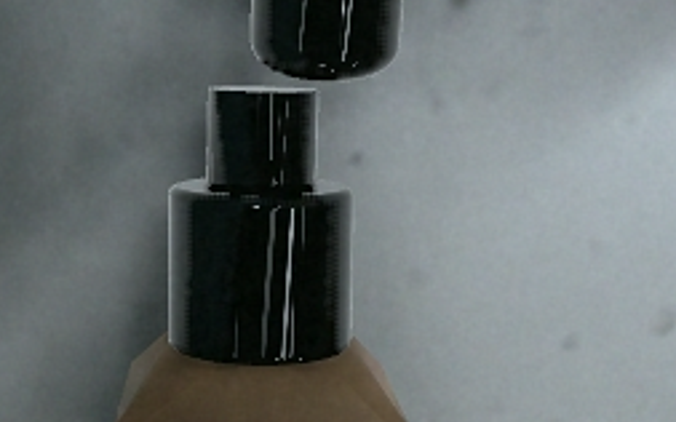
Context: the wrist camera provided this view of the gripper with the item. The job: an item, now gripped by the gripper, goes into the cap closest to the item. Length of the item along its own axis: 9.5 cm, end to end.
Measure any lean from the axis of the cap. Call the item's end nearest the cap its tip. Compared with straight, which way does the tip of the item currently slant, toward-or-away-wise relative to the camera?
Away from the camera
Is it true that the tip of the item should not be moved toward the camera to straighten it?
No
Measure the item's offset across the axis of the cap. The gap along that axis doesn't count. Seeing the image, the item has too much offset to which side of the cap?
The left
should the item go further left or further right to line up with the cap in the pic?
further right
